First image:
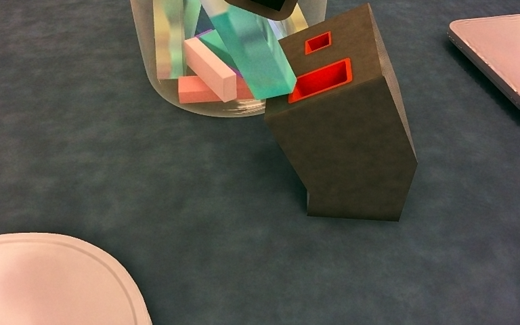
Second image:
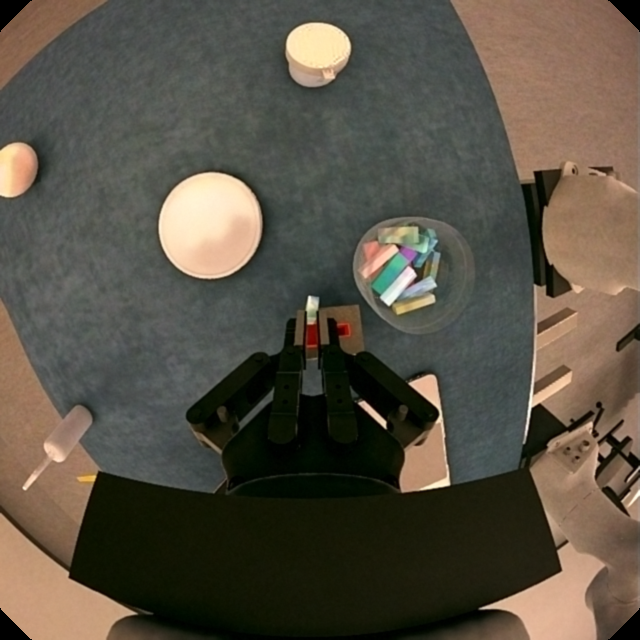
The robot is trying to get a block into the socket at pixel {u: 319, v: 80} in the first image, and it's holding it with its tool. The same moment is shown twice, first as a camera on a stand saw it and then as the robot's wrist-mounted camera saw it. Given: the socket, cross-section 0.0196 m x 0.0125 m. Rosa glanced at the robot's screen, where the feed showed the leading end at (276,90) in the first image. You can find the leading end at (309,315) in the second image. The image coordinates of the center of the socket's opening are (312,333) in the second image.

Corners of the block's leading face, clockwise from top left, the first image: (261,88), (297,80), (292,93), (255,101)
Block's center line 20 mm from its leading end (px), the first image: (251,42)
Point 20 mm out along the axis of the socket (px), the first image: (295,31)
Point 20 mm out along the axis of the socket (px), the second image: (313,330)
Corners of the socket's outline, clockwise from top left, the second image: (304,322), (318,320), (321,344), (306,345)
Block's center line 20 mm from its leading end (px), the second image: (310,311)
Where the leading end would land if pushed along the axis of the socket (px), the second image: (309,315)
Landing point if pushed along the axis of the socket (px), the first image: (280,97)

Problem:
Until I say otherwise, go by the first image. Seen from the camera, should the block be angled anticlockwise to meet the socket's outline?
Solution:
Yes

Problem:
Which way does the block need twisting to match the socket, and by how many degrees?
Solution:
Counterclockwise, 12.2°

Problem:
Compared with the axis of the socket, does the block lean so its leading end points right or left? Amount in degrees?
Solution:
1.5 degrees left

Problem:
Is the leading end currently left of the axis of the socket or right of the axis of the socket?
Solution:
Left

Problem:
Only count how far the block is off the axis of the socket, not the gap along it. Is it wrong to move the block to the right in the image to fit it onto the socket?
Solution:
No

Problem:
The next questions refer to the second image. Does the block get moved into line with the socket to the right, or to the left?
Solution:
right

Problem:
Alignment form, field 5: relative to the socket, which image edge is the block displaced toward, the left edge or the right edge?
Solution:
Left edge
